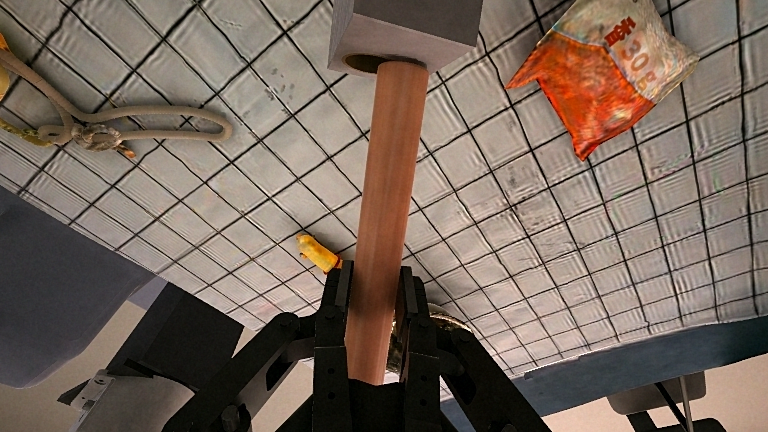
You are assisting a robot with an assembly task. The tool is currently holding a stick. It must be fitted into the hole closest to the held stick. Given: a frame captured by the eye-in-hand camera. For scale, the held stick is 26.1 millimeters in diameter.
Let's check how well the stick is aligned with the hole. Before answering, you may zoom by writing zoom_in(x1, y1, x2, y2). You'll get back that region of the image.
zoom_in(270, 10, 520, 260)
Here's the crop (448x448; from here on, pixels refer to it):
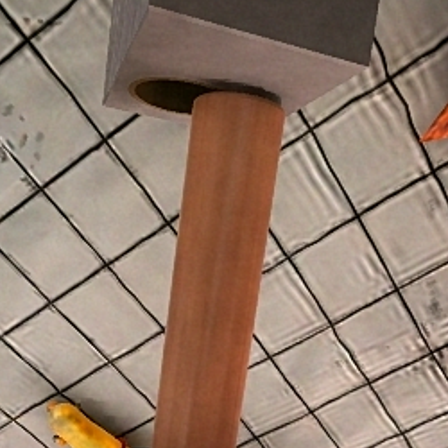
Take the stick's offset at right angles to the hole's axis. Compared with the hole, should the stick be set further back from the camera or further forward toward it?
Further back
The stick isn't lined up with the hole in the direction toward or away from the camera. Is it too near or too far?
Too near
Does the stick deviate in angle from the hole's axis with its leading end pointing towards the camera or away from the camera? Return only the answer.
Towards
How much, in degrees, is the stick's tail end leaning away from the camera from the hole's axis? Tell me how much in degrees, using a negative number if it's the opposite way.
3
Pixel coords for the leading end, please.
[239, 105]
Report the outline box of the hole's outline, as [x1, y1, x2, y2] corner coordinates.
[134, 79, 228, 114]
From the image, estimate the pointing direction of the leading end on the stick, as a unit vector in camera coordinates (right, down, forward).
[0.13, -0.98, -0.17]
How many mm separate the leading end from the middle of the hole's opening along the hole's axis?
1.5 mm
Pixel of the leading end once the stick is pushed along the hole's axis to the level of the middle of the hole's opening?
[240, 99]
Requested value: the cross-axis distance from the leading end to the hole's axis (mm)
17.7 mm
